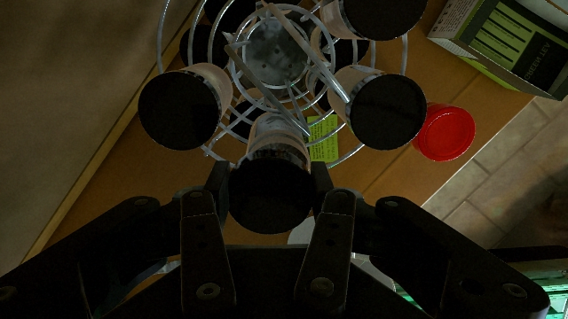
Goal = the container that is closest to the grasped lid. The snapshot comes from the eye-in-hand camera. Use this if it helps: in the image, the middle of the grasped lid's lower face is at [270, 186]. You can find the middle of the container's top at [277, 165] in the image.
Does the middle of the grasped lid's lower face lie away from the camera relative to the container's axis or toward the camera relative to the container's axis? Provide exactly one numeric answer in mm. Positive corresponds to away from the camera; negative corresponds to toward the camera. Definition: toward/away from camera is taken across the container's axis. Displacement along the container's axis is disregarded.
-3.2
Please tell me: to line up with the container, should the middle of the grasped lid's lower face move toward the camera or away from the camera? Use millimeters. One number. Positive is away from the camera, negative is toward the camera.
+3.2
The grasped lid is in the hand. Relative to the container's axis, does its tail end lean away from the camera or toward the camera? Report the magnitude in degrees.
Away, 4 degrees
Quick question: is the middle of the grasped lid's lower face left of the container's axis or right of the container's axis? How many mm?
Left, 4.7 mm
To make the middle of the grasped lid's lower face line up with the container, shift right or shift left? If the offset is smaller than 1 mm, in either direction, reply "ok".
Right
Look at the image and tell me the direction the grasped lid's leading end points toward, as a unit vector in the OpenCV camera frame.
[-0.03, -0.40, 0.91]
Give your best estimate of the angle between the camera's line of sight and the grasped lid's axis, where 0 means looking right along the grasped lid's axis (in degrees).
29 degrees
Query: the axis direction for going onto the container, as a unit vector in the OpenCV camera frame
[-0.04, -0.34, 0.94]
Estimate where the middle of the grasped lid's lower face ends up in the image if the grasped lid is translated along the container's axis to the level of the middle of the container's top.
[269, 161]
